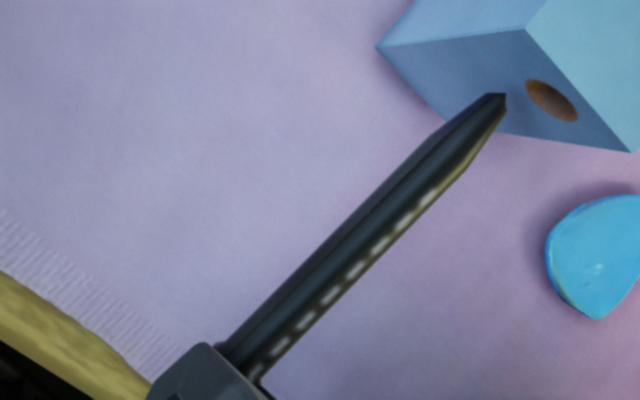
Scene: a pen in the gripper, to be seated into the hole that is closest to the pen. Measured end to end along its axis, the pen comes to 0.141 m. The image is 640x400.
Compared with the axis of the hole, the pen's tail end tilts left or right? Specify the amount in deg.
left, 3 degrees

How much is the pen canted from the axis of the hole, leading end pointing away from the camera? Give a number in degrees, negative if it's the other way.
-2

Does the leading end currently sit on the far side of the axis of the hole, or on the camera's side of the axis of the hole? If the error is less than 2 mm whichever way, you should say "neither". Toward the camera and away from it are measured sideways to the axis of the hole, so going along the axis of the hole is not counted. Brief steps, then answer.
Leading end at [505, 92], hole at [550, 100]
Gap along the axis ≈ 3.6 mm
Pushed straight in, it lands at [517, 79]
Its miss has a component of 4.6 px away from the camera
Scale that way ≈ 1.81 px/mm
Offset = 4.6 / 1.81 = 2.5 mm
Final answer: far side
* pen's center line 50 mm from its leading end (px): [333, 268]
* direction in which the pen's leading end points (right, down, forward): [0.70, -0.71, -0.01]
